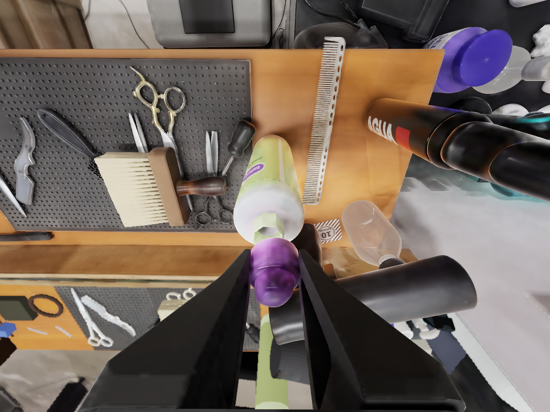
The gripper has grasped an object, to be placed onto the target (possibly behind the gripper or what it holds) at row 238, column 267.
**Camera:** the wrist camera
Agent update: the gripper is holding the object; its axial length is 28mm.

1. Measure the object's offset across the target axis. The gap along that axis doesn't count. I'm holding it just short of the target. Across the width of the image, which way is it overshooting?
To the right.
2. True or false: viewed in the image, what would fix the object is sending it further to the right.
False
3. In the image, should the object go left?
Yes
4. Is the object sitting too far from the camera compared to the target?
No
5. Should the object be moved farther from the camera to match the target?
Yes
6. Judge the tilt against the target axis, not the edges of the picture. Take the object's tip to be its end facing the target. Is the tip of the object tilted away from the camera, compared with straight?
No
